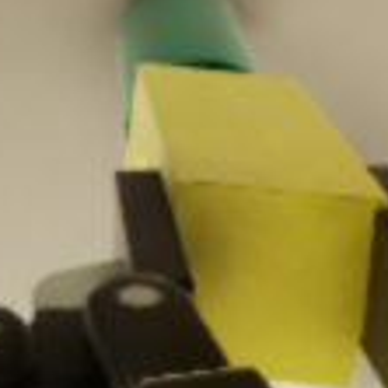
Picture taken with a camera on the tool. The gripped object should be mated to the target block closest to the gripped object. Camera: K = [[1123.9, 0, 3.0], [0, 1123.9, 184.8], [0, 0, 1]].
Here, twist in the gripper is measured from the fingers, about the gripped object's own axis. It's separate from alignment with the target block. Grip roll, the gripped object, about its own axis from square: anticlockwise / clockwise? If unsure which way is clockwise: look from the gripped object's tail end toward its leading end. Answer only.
Clockwise
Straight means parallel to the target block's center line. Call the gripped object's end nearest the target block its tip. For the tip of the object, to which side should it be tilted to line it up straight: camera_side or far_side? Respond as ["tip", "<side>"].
["tip", "camera_side"]
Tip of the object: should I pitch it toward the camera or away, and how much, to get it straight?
Toward, 3.9°
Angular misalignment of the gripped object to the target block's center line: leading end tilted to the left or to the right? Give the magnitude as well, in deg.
2.6 degrees left
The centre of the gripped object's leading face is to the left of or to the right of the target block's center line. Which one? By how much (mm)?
0.0 mm
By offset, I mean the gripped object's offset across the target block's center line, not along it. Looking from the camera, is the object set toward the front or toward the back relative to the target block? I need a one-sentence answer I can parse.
It is set toward the back.
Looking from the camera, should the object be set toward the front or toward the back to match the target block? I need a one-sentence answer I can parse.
It should be set toward the front.
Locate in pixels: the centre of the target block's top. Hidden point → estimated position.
[201, 131]
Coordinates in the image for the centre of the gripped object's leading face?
[204, 144]
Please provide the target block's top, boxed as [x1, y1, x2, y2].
[126, 61, 277, 198]
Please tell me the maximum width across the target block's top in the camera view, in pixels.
152
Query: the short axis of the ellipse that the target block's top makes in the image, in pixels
135
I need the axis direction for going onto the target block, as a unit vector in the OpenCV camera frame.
[0.05, -0.43, 0.90]
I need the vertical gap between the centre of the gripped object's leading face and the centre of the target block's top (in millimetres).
2.6
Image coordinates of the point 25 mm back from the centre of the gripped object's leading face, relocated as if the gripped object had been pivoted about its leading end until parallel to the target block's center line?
[221, 204]
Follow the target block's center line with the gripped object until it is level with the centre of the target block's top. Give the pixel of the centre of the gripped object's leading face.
[203, 139]
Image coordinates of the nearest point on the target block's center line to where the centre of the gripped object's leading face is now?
[202, 137]
